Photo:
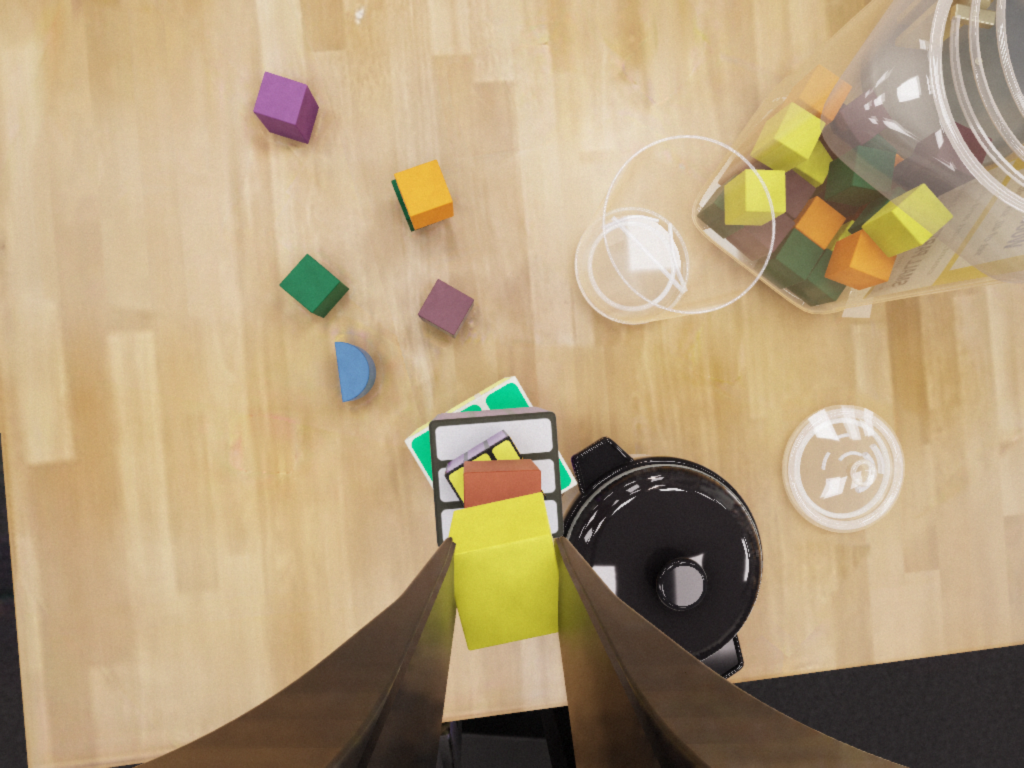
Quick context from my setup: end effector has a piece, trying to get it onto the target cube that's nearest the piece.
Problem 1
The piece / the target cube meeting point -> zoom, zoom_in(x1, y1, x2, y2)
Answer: zoom_in(360, 400, 590, 630)
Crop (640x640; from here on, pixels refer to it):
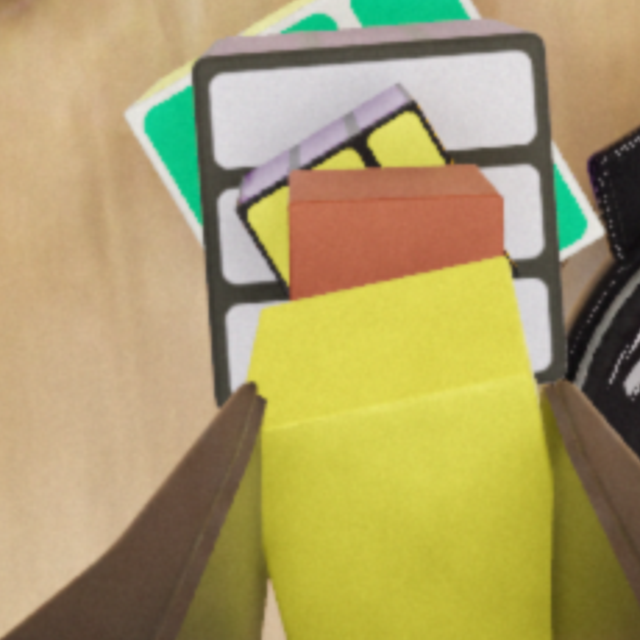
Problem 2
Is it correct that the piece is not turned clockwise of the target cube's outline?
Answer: Yes
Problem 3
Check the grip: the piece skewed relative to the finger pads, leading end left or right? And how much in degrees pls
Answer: 0°
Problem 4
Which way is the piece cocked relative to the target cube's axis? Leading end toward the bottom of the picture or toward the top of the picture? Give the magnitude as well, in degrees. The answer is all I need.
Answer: 11° up
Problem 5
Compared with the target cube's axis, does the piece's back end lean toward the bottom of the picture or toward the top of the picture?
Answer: Down
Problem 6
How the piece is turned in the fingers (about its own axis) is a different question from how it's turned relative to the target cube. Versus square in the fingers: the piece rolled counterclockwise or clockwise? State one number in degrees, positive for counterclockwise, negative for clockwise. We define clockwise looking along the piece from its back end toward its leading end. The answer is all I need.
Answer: 13
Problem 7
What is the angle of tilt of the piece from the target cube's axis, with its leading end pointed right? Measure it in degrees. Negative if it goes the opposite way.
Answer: 4
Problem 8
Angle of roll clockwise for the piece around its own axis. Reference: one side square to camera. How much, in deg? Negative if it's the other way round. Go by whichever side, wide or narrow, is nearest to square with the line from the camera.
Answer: -11
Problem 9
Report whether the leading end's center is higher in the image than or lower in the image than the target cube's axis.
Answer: Lower
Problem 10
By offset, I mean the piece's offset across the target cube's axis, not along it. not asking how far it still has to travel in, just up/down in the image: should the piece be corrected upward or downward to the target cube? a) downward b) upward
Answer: b
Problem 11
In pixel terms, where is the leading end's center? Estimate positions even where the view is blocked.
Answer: (410, 394)
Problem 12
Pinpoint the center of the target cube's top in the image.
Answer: (399, 307)
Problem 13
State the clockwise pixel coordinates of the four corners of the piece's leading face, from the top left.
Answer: (258, 306), (507, 253), (557, 479), (317, 530)
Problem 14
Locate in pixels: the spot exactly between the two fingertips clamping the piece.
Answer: (395, 410)
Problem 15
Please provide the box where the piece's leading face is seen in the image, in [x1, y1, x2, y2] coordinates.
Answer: [258, 253, 557, 530]
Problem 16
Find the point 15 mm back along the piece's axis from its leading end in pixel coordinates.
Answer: (412, 473)
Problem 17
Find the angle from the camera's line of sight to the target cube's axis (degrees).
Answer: 14
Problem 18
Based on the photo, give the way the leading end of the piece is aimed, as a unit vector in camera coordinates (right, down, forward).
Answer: [-0.02, -0.19, 0.98]
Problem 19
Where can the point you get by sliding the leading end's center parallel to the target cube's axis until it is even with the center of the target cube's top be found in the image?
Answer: (395, 336)
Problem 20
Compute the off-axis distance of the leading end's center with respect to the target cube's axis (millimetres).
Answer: 3.5
